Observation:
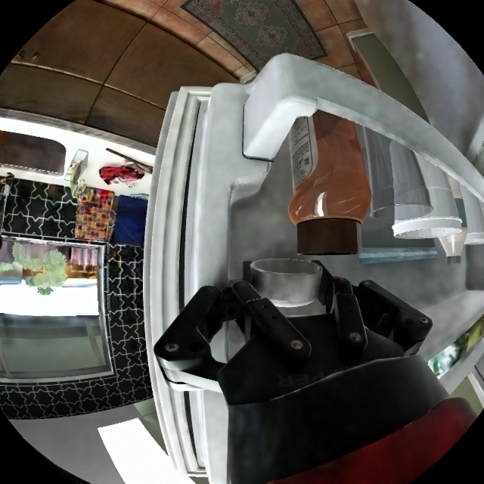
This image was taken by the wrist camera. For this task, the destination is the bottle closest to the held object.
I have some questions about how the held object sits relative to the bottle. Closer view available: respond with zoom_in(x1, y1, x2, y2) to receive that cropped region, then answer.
zoom_in(160, 150, 410, 400)
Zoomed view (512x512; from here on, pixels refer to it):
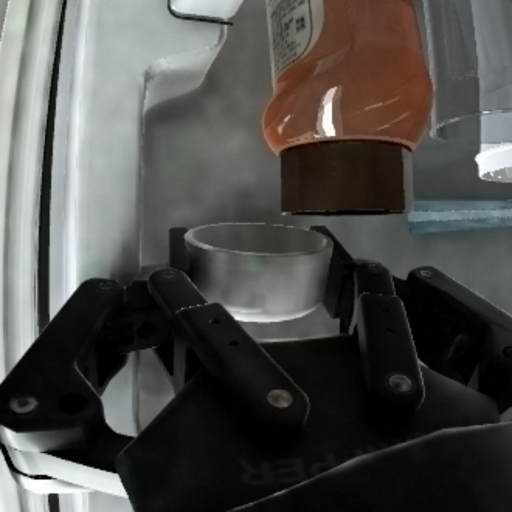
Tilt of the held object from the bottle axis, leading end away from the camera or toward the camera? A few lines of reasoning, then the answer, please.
If it were straight, the held object would be seen about 91° from end-on
It's seen about 102° from end-on
Its tail end leans 102 - 91 = 11° away from the camera, so its leading end points toward the camera
Final answer: Toward
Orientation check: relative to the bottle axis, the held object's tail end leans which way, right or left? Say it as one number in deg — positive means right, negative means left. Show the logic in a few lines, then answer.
Leading end at (259, 236)
20 mm back along its center line: (255, 288)
If it were straight, that would be at (257, 290)
The difference has a component of 3.2 px left
At about 2.69 px/mm, that's 3.2 / 2.69 = 1.2 mm
Its tail end leans asin(1.2 / 20) = 3° that way, so its leading end points right
Final answer: -3
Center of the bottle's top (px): (346, 213)
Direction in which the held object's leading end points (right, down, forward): [0.02, -0.99, -0.10]
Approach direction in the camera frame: [0.02, -1.00, 0.09]
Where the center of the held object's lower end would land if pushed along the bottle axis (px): (259, 214)
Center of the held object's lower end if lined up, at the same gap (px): (346, 236)
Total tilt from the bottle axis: 11°
